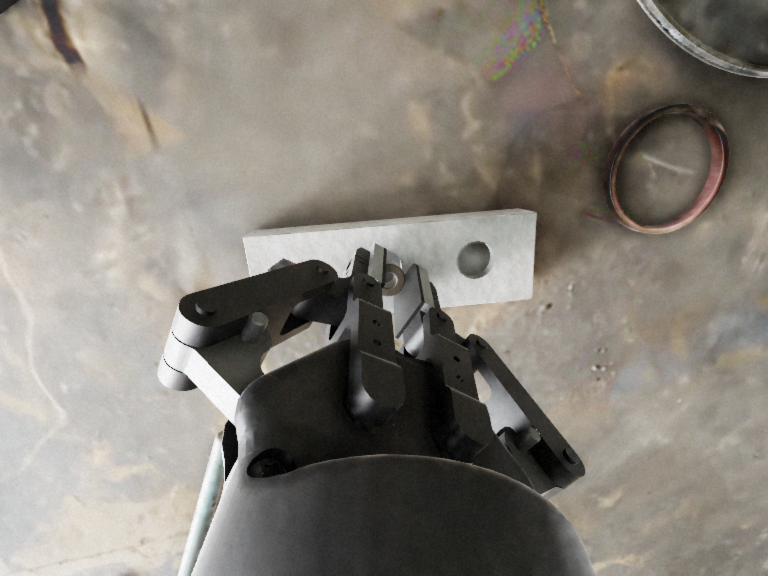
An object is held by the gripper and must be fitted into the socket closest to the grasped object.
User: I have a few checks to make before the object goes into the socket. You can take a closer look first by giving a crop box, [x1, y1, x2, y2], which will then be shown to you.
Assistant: [340, 220, 440, 320]
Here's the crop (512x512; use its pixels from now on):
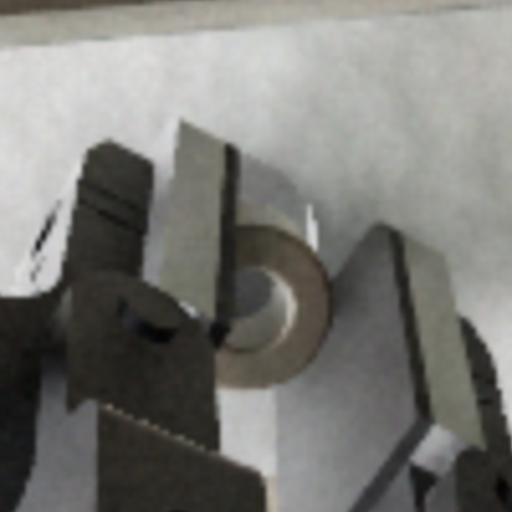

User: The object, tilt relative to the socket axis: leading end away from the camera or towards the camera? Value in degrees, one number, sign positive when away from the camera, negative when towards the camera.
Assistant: -1

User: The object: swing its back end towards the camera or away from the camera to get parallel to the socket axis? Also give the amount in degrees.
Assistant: Towards, 1 degree

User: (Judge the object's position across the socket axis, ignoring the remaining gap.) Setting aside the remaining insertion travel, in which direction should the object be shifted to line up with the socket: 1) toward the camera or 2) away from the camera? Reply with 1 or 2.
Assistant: 1

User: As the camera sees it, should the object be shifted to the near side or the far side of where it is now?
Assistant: the near side

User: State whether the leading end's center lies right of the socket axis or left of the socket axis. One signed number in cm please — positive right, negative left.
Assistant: 0.07

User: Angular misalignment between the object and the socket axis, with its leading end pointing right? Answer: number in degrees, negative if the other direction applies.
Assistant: -2
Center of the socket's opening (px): [217, 250]
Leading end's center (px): [235, 281]
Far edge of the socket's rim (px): [247, 341]
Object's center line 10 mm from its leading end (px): [247, 308]
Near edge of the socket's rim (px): [187, 156]
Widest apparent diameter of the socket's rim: 201 px
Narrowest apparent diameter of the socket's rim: 193 px
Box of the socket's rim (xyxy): [117, 151, 317, 346]
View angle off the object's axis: 17 degrees
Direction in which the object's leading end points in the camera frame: [-0.12, -0.30, 0.95]
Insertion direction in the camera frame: [-0.08, -0.29, 0.95]
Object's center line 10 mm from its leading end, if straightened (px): [244, 308]
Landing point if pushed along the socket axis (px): [232, 273]
